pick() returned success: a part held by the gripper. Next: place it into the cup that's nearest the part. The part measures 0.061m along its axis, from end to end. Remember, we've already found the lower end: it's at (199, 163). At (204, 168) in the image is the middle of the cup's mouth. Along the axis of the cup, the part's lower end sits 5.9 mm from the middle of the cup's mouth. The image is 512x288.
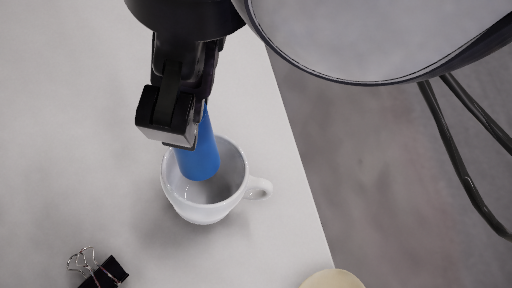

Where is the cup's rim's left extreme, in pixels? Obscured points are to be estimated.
(164, 165)

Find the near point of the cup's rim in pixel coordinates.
(202, 204)

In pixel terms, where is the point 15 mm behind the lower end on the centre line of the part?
(196, 151)

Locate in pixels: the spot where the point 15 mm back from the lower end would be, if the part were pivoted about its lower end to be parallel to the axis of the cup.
(200, 152)

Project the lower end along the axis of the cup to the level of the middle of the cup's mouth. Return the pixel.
(199, 167)

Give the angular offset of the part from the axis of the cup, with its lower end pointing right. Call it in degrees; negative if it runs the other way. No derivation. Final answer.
11

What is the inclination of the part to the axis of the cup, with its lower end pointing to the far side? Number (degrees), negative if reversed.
-3

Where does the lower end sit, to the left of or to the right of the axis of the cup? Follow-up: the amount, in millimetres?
left, 4 mm

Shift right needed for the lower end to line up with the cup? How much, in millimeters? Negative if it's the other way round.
4
